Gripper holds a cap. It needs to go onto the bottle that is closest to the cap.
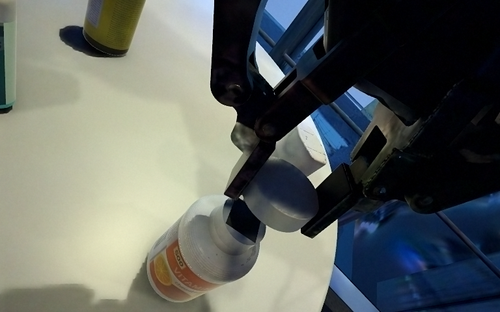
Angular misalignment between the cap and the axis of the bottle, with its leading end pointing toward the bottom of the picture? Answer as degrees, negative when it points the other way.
10
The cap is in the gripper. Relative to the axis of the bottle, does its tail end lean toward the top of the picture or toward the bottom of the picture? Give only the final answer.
Up
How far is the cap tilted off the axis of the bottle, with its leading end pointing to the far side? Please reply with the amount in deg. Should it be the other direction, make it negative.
2
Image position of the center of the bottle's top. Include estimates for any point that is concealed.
[245, 218]
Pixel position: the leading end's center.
[274, 198]
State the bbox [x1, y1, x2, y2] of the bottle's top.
[223, 194, 265, 245]
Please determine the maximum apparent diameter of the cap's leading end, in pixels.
76
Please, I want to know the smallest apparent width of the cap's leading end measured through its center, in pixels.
47
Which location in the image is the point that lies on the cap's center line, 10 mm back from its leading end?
[285, 186]
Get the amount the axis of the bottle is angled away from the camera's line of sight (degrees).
44
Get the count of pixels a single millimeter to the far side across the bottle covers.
1.2
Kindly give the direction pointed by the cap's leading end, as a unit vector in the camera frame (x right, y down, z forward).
[-0.46, 0.69, 0.56]
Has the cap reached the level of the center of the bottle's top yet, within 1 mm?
No
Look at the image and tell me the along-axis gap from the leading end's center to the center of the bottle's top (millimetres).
25.1
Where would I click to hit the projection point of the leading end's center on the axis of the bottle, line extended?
[273, 199]
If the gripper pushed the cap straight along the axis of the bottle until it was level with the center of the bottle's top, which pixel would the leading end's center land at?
[247, 217]
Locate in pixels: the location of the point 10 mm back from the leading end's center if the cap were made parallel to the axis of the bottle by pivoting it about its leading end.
[287, 189]
